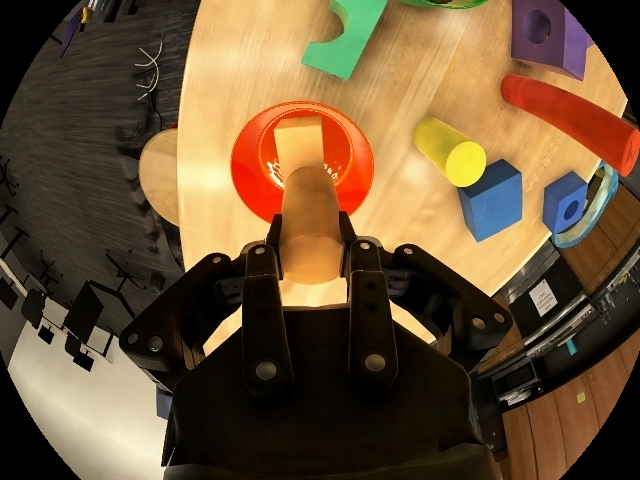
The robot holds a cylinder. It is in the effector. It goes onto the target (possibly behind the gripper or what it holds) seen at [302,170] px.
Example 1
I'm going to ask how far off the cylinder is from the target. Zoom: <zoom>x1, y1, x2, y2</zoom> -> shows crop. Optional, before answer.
<zoom>210, 60, 430, 280</zoom>
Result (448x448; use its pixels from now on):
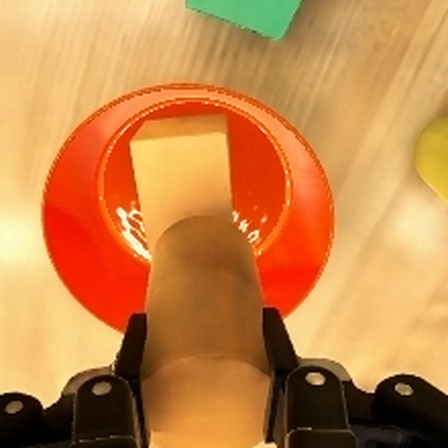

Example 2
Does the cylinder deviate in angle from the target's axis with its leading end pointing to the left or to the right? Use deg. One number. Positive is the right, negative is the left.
-4

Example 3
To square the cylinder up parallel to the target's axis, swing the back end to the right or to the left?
left

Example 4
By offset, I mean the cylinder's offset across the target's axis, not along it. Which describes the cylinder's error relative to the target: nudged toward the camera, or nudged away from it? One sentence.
It's nudged away from the camera.

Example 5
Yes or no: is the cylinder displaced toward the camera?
No

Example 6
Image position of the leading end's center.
(203, 261)

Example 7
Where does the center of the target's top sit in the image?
(187, 225)

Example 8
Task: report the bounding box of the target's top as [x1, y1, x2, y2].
[128, 132, 238, 303]

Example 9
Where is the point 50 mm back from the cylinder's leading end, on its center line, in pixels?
(207, 345)

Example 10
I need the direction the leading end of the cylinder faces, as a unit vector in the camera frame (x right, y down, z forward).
[-0.06, -0.66, 0.75]

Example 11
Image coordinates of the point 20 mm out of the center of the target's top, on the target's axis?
(183, 247)

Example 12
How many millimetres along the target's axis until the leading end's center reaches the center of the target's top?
23.7 mm

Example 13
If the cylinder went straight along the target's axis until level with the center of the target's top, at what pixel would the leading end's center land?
(206, 234)

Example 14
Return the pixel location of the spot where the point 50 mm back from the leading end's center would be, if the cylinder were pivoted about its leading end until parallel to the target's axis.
(195, 345)

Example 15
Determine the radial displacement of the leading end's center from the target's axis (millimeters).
8.6 mm
